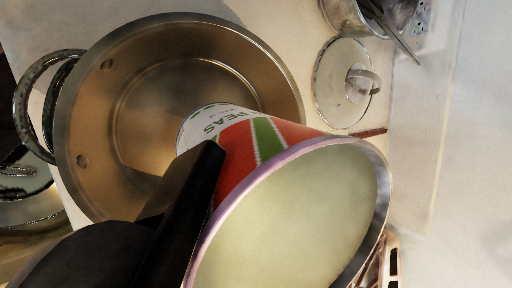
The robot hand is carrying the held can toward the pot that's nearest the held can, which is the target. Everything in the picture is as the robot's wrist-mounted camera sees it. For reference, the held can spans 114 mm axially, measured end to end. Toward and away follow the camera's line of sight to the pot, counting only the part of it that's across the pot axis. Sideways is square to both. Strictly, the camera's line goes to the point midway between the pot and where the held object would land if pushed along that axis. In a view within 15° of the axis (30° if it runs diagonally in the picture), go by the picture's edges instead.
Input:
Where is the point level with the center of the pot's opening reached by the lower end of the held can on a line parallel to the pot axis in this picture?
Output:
(218, 143)

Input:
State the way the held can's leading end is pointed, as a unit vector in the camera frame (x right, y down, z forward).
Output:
[-0.42, -0.29, 0.86]

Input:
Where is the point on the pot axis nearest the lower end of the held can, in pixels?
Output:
(222, 147)

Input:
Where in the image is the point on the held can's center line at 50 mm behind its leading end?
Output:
(242, 168)

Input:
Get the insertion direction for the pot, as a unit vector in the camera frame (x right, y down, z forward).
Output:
[-0.45, -0.15, 0.88]

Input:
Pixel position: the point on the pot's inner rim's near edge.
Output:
(90, 68)

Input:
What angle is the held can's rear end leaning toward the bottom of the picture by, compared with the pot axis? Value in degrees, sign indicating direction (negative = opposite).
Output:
7.4

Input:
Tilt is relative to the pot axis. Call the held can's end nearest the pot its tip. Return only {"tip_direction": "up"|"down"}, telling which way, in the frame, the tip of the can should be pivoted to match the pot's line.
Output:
{"tip_direction": "down"}

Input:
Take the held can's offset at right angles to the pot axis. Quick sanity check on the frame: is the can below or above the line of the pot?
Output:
Above

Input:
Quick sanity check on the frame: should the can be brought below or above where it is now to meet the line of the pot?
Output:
Below

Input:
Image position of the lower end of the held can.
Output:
(222, 145)

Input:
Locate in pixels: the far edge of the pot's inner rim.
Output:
(289, 186)

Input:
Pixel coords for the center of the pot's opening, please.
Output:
(219, 145)
